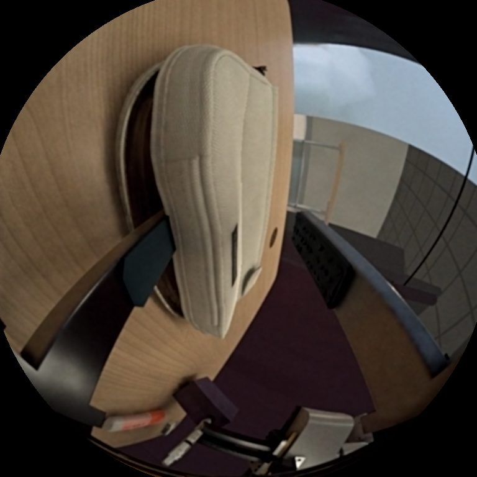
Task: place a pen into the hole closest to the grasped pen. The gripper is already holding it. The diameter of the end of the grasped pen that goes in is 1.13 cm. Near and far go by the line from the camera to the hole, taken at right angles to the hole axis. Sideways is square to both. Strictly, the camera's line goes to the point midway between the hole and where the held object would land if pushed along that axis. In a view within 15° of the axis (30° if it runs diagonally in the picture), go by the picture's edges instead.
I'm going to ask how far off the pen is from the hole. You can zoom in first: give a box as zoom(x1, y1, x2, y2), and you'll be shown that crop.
zoom(150, 377, 250, 477)
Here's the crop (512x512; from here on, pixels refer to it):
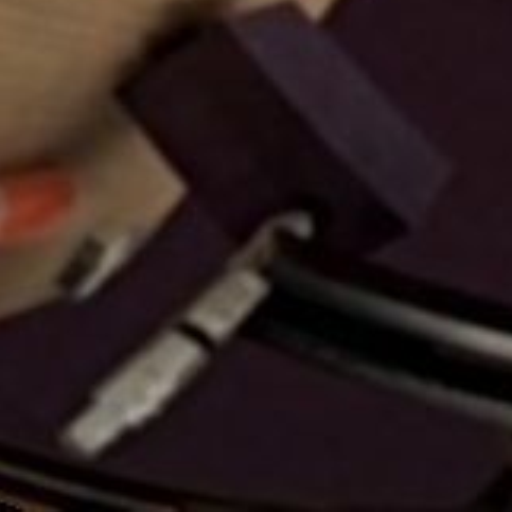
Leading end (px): (304, 215)
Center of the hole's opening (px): (307, 213)
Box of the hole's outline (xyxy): [285, 195, 330, 231]
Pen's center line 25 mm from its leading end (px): (281, 240)
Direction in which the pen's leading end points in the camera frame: [0.08, 0.64, 0.77]
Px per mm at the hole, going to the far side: 2.8
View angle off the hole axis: 29 degrees
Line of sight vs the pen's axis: 24 degrees
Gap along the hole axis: 0.0019 m
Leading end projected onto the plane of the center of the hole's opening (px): (306, 213)
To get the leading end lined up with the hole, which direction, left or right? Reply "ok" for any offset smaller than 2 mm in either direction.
ok
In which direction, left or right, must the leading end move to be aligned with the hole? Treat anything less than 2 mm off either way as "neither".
neither
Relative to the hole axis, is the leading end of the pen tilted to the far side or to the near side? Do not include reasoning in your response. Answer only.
Far side
